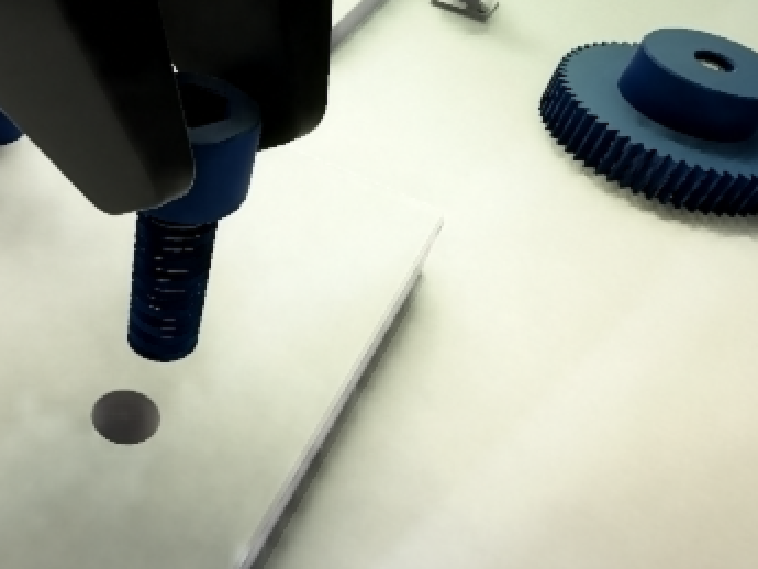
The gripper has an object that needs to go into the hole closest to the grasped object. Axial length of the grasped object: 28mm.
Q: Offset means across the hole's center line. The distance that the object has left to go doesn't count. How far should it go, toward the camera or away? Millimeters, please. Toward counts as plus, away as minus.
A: -1.3 mm

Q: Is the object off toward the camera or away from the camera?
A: toward the camera

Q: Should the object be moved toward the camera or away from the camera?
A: away from the camera

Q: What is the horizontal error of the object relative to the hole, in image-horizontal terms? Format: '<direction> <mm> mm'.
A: right 3.2 mm

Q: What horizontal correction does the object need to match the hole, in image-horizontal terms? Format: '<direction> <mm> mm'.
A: left 3.2 mm

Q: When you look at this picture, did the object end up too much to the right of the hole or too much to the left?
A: right
